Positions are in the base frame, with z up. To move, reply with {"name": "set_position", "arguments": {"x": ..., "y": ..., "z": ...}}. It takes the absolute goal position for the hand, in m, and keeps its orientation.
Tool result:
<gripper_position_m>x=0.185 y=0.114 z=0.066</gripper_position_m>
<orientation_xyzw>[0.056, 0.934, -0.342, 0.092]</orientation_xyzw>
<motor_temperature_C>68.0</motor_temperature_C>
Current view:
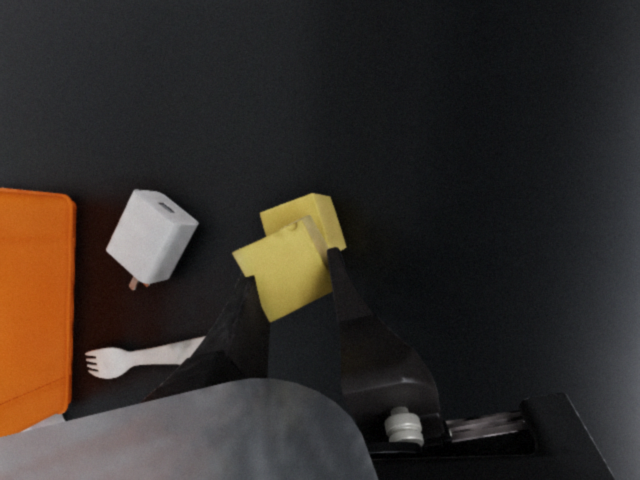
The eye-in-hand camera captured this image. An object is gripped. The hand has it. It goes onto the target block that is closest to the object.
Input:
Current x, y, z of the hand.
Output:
x=0.185 y=0.114 z=0.066
